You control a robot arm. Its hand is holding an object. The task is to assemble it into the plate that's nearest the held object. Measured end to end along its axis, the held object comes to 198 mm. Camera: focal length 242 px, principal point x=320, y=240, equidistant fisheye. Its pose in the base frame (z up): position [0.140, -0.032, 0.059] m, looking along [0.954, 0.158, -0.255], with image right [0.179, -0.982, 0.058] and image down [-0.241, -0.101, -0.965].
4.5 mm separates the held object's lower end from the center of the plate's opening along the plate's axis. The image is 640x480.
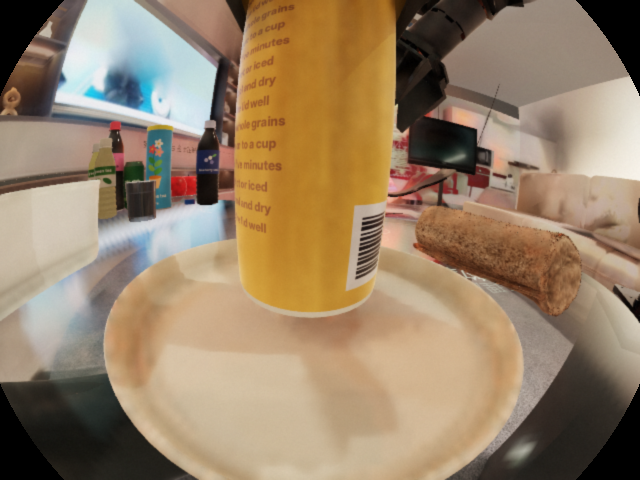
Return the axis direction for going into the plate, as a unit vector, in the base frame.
[0.00, 0.00, -1.00]

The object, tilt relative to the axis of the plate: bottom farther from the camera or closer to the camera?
farther

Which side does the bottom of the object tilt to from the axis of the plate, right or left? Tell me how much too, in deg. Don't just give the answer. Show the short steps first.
Bottom at x=307, y=276
50 mm back along its center line: x=312, y=172
If it were straight, that would be at x=312, y=172
The difference has a component of 0.7 px left
At about 2.28 px/mm, that's 0.7 / 2.28 = 0.3 mm
Its top leans asin(0.3 / 50) = 0° that way
Final answer: 0°

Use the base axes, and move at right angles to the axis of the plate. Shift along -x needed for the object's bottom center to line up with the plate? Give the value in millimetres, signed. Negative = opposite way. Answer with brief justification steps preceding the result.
Move right ≈ 2.5 mm, along [0.20, -0.98, 0.00]
Move farther from the camera ≈ 0.8 mm, along [0.98, 0.20, 0.00]
x: 2.5 × 0.2 + 0.8 × 0.98 = 1.3 mm
Final answer: -1.3

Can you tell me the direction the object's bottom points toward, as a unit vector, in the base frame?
[0.09, 0.01, -1.00]

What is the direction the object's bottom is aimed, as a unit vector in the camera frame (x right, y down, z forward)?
[-0.05, 0.94, 0.34]

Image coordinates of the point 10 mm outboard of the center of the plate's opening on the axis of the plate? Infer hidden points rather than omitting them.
x=313, y=265

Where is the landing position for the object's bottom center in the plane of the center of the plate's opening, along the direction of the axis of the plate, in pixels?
x=307, y=284
